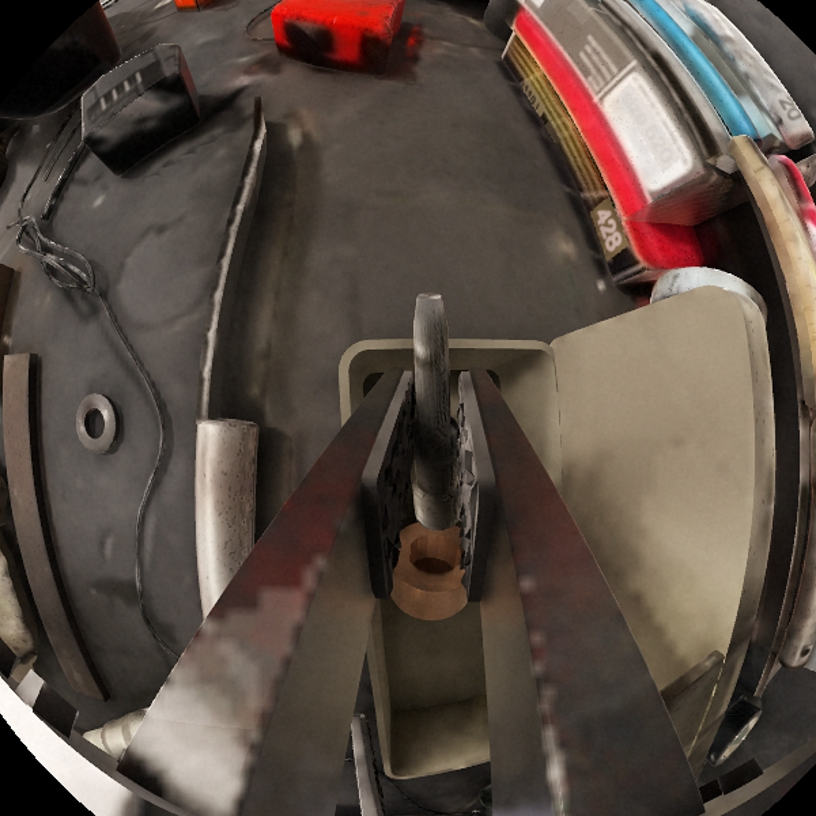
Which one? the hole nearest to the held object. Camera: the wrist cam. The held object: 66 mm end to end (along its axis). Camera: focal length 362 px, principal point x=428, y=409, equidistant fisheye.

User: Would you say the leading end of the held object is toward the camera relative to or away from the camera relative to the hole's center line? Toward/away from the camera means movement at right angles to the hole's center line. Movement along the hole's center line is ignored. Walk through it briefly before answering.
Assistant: Leading end at x=437, y=513, hole at x=434, y=553
Gap along the axis ≈ 16.0 mm
Pushed straight in, it lands at x=433, y=545
Its miss has a component of 7.6 px away from the camera
Scale that way ≈ 2.35 px/mm
Offset = 7.6 / 2.35 = 3.2 mm
=> Away
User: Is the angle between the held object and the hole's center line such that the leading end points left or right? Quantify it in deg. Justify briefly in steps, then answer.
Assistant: Leading end at x=437, y=513
50 mm back along its center line: x=432, y=369
If it were straight, that would be at x=454, y=358
The difference has a component of 20.1 px left
At about 4.57 px/mm, that's 20.1 / 4.57 = 4.4 mm
Its back end leans asin(4.4 / 50) = 5° that way, so its leading end points right
=> 5 degrees right
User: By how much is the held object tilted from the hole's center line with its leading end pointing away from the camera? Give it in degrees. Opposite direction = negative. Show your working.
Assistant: If it were straight, the held object would be seen about 43° from end-on
It's seen about 37° from end-on
Its back end leans 43 - 37 = 6° toward the camera, so its leading end points away from the camera
=> 6
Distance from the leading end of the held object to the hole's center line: 3.3 mm
